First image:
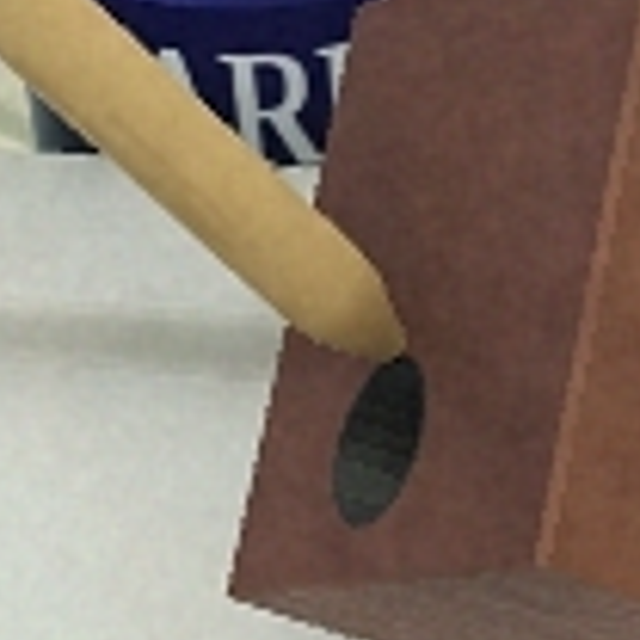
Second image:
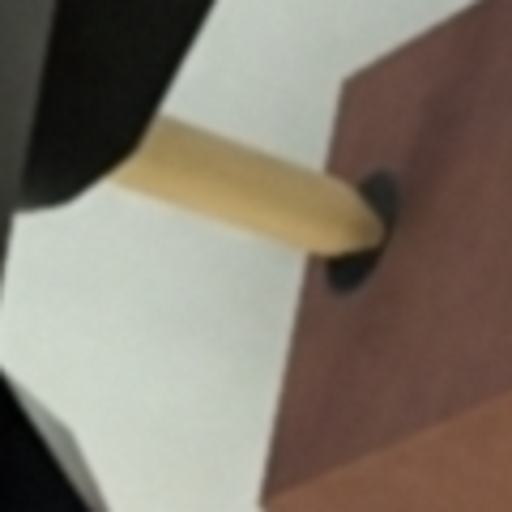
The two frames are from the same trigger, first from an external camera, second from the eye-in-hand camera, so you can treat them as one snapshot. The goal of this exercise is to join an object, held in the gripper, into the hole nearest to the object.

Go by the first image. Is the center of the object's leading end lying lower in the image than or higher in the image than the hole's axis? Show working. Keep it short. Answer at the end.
Leading end at [391, 349], hole at [379, 440]
Gap along the axis ≈ 1.4 mm
Pushed straight in, it lands at [412, 356]
Its miss has a component of 89.6 px up in the image
Scale that way ≈ 17.97 px/mm
Offset = 89.6 / 17.97 = 5.0 mm
Answer: higher

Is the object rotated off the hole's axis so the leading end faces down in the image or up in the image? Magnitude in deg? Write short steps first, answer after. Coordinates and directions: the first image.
Leading end at [391, 349]
20 mm back along its center line: [151, 125]
If it were straight, that would be at [72, 236]
The difference has a component of 129.6 px up in the image
At about 18.62 px/mm, that's 129.6 / 18.62 = 7.0 mm
Its back end leans asin(7.0 / 20) = 20° that way, so its leading end points down in the image
Answer: 20° down

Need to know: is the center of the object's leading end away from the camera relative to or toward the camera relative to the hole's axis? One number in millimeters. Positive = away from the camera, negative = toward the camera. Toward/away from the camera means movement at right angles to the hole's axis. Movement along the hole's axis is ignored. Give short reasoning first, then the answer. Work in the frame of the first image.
The first image: leading end at [391, 349], hole at [379, 440]
The second image: leading end at [373, 233], hole at [361, 233]
Let g be the gap along the axis, d the offset away from the first image's camera, and s the offset downward in the first image
s ≈ -5.0 mm
In the first image it looks 0.9 mm out along the axis: 0.9 g + 0.44 d + 0.01 s = 0.9
In the second image it looks -0.3 mm across the axis (down is positive): -0.98 d + 0.21 s = -0.3
Solving: g = 1.4 mm, d = -0.8 mm
Answer: -0.8

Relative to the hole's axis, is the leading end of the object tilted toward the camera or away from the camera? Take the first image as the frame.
away
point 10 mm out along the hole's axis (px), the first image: [222, 386]
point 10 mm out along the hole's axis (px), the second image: [244, 184]
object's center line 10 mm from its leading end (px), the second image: [280, 200]
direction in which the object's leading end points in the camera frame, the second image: [0.67, 0.28, 0.69]
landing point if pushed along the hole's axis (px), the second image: [389, 240]

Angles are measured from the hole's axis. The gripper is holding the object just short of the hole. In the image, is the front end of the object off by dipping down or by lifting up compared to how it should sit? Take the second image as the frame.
up

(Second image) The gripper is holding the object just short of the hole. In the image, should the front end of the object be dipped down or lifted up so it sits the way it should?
down
